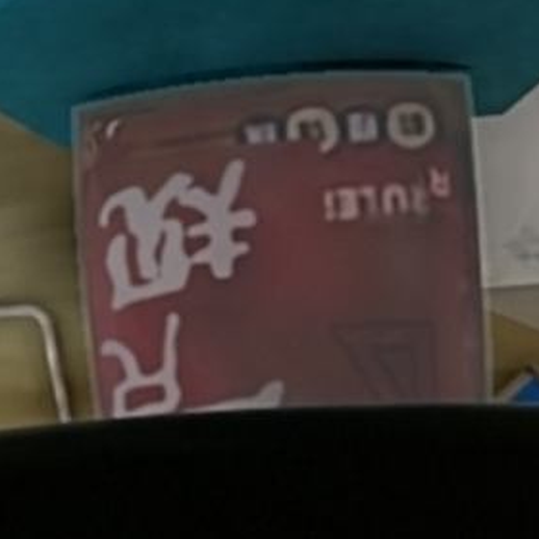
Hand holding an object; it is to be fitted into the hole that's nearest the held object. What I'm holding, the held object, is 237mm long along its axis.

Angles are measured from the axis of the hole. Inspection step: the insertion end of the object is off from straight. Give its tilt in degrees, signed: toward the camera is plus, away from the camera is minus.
-3.1°
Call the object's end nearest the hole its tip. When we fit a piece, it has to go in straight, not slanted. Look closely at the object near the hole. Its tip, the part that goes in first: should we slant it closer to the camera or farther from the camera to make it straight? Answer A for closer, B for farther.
A
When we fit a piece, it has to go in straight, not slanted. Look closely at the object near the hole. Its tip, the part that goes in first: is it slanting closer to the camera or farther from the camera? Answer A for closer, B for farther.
B
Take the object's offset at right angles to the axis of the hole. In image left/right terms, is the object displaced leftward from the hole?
Yes
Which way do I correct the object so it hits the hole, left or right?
right
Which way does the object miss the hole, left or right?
left
